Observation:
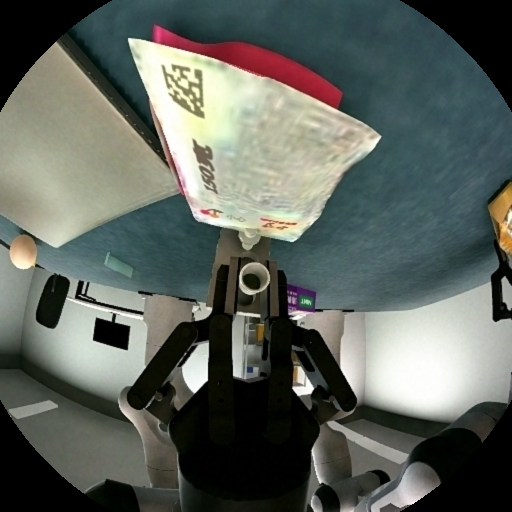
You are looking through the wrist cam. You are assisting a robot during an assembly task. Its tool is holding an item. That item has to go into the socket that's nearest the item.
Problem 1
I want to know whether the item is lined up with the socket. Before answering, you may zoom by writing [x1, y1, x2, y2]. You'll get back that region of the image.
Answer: [200, 240, 300, 340]
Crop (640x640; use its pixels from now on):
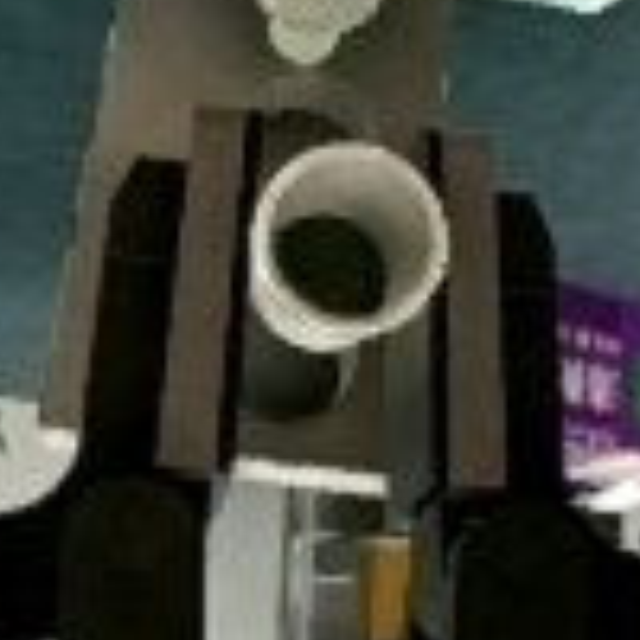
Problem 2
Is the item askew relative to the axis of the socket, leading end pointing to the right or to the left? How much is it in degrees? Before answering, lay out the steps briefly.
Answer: Leading end at x=320, y=282
20 mm back along its center line: x=348, y=241
If it were straight, that would be at x=351, y=223
The difference has a component of 2.5 px to the left
At about 11.09 px/mm, that's 2.5 / 11.09 = 0.2 mm
Its rear end leans asin(0.2 / 20) = 1° that way, so its leading end points to the right
Answer: Right, 1°
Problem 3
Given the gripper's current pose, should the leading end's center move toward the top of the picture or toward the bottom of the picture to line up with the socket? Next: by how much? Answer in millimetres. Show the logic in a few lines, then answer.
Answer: Leading end at x=320, y=282, socket at x=283, y=348
Gap along the axis ≈ 32.3 mm
Pushed straight in, it lands at x=284, y=348
Its miss has a component of 0.3 px toward the bottom of the picture
Scale that way ≈ 7.62 px/mm
Offset = 0.3 / 7.62 = 0.0 mm
Answer: 0.0 mm
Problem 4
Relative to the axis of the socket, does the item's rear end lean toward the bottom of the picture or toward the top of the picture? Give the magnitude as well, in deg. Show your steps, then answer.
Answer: Leading end at x=320, y=282
20 mm back along its center line: x=348, y=241
If it were straight, that would be at x=351, y=223
The difference has a component of 18.0 px toward the bottom of the picture
At about 10.67 px/mm, that's 18.0 / 10.67 = 1.7 mm
Its rear end leans asin(1.7 / 20) = 5° that way, so its leading end points toward the top of the picture
Answer: Down, 5°
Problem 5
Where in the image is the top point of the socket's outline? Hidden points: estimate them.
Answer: x=284, y=276
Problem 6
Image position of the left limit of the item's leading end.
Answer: x=250, y=278
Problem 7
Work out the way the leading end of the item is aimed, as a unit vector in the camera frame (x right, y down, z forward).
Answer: [-0.16, 0.31, 0.94]
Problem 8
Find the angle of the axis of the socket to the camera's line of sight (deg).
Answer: 14°
